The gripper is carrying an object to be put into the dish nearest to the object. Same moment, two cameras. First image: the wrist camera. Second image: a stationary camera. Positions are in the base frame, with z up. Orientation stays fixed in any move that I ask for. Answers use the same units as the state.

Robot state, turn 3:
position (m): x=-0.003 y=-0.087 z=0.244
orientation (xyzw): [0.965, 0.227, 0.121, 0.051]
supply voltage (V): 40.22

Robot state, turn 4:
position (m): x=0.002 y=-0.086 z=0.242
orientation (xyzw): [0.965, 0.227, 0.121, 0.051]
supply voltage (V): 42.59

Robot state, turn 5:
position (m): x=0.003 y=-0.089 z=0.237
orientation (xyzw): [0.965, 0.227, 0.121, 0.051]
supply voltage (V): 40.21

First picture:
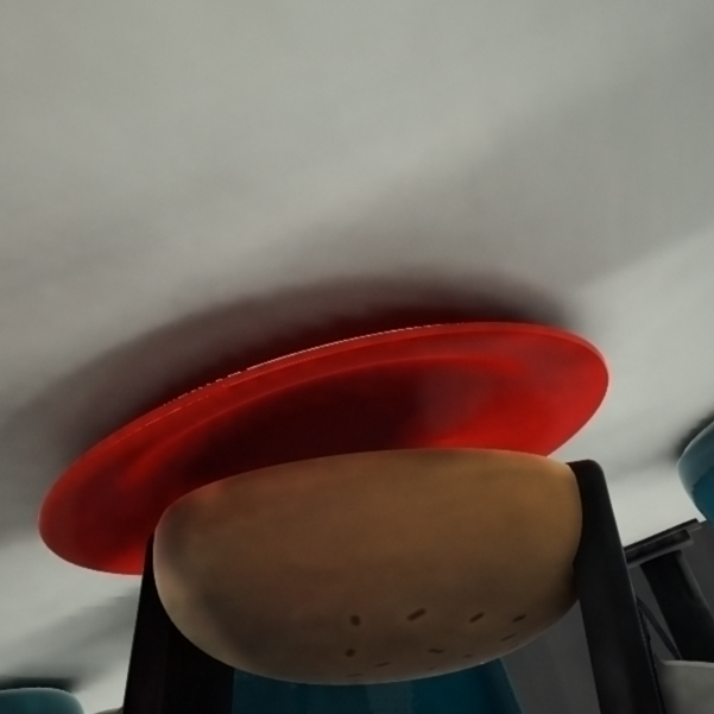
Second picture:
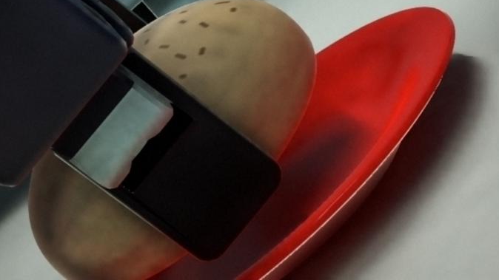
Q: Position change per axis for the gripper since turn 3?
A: x=0.006 y=-0.002 z=-0.007
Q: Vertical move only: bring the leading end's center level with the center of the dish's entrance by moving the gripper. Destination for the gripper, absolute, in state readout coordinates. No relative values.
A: x=0.003 y=-0.089 z=0.228
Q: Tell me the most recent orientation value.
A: [0.965, 0.227, 0.121, 0.051]
